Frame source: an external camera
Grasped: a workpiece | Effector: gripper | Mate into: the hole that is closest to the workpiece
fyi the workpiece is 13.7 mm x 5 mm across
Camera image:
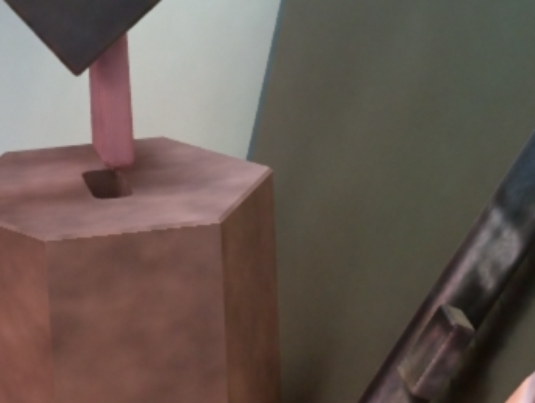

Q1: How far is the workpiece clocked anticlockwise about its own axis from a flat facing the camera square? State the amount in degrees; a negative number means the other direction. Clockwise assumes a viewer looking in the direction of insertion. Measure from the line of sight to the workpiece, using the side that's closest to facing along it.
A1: 9
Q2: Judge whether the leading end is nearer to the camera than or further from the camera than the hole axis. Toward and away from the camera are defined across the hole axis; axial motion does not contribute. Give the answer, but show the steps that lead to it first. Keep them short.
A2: Leading end at (113, 158), hole at (107, 183)
Gap along the axis ≈ 0.8 mm
Pushed straight in, it lands at (113, 163)
Its miss has a component of 20.1 px further from the camera
Scale that way ≈ 1.95 px/mm
Offset = 20.1 / 1.95 = 10.3 mm
=> further
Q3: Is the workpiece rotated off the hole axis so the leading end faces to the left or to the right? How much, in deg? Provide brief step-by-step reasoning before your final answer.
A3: Leading end at (113, 158)
10 mm back along its center line: (110, 95)
If it were straight, that would be at (110, 96)
The difference has a component of 0.2 px to the right
At about 6.54 px/mm, that's 0.2 / 6.54 = 0.0 mm
Its back end leans asin(0.0 / 10) = 0° that way
=> 0 deg
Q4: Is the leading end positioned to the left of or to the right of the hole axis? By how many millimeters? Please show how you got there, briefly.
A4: Leading end at (113, 158), hole at (107, 183)
Gap along the axis ≈ 0.8 mm
Pushed straight in, it lands at (113, 163)
Its miss has a component of 7.8 px to the right
Scale that way ≈ 6.56 px/mm
Offset = 7.8 / 6.56 = 1.2 mm
=> 1.2 mm right
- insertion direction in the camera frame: [0.05, 0.95, 0.31]
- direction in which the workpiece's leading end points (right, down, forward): [0.04, 0.96, 0.29]
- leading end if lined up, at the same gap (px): (106, 179)
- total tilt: 1 deg
